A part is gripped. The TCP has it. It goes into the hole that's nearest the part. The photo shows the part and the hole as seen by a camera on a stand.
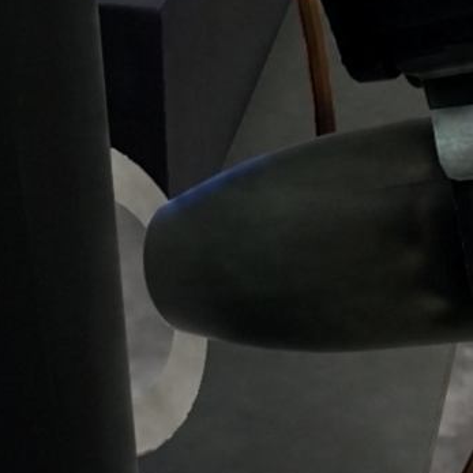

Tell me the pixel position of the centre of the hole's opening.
[108, 296]

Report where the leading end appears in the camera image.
[174, 268]

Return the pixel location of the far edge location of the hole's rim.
[170, 280]

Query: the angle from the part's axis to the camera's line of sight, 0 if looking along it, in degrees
57°

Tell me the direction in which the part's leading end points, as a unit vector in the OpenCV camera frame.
[-0.81, 0.11, 0.57]

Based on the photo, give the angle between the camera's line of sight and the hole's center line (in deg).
50°

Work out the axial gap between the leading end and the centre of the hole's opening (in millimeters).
17.1 mm

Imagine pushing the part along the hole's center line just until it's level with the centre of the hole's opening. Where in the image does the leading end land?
[108, 285]

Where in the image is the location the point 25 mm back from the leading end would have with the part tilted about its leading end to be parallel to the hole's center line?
[281, 240]

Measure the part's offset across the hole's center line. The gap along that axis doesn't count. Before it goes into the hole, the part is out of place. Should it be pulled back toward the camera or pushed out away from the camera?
Pulled back

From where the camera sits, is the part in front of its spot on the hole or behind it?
behind

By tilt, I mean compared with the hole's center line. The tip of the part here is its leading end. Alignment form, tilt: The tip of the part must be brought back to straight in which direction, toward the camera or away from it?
The tip must be brought back 5° away from the camera.

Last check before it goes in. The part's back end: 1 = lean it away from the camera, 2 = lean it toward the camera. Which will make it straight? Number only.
2

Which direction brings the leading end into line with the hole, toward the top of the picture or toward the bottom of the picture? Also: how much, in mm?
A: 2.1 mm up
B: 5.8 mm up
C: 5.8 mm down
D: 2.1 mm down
D

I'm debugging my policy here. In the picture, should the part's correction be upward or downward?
Downward

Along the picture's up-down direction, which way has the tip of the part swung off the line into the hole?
Upward

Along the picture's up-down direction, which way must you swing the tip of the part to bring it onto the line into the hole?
Downward
